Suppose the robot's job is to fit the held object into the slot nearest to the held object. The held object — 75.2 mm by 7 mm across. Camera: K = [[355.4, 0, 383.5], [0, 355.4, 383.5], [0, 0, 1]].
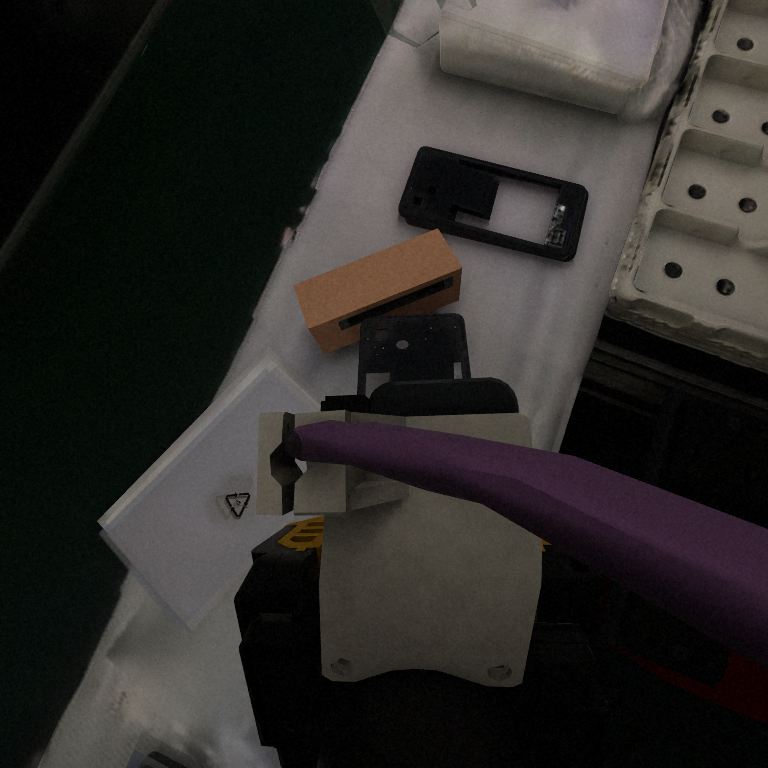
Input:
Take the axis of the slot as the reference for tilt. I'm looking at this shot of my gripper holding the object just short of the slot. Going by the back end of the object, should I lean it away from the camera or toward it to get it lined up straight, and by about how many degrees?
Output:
Away from the camera, 8°
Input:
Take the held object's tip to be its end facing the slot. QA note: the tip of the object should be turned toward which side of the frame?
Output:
Left
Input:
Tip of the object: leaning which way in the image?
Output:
Right
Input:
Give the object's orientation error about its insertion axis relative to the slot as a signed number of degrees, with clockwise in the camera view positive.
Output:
3°
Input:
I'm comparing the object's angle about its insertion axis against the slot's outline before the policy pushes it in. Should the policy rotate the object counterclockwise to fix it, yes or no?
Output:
Yes.
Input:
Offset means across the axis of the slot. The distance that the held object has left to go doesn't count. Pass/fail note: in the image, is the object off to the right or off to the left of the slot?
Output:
Off to the right
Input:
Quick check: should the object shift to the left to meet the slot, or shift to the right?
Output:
It should shift to the left.
